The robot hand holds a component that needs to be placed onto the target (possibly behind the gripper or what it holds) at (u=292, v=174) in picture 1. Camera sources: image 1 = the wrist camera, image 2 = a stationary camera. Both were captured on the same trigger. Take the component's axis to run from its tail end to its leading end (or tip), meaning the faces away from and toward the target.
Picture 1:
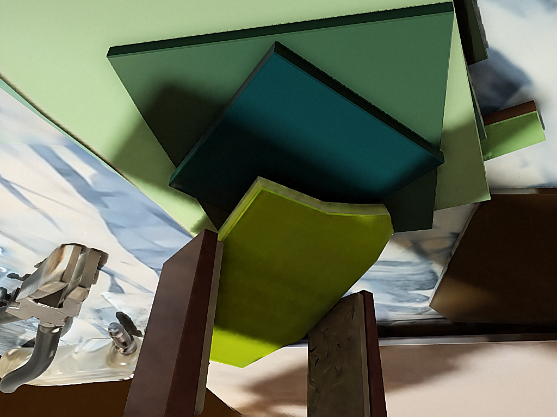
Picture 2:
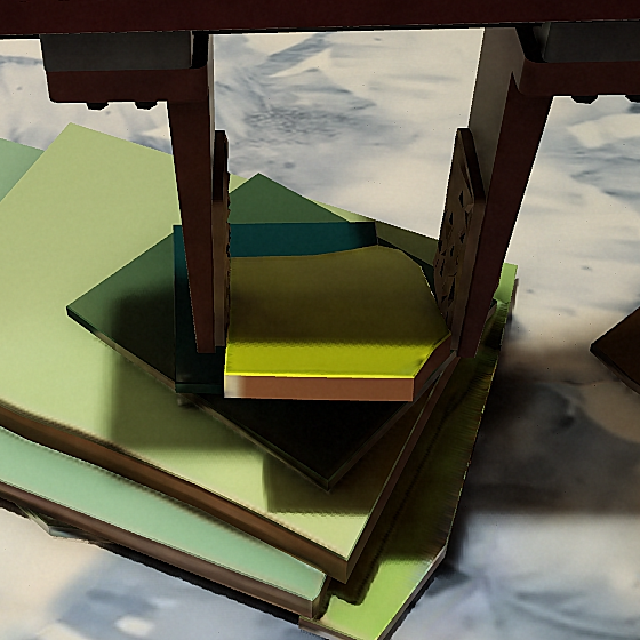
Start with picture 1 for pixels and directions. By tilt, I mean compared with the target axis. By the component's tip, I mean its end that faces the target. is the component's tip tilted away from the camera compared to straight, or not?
yes

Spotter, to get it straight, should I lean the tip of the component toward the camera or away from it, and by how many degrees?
Toward the camera, 18.3°

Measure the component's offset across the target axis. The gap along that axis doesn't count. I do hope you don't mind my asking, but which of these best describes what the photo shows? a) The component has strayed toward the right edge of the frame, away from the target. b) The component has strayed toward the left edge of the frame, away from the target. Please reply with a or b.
b

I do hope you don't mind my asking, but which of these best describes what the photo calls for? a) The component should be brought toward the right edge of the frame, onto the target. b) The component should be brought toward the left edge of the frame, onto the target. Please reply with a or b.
a

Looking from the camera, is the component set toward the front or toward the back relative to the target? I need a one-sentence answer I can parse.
It is set toward the back.

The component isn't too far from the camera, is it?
Yes, it is.

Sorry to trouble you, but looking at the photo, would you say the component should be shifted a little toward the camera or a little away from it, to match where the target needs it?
toward

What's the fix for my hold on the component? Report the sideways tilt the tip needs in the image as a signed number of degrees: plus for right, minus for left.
13.0°

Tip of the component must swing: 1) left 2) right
2

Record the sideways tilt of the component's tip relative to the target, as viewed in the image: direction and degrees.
Left, 13.0°
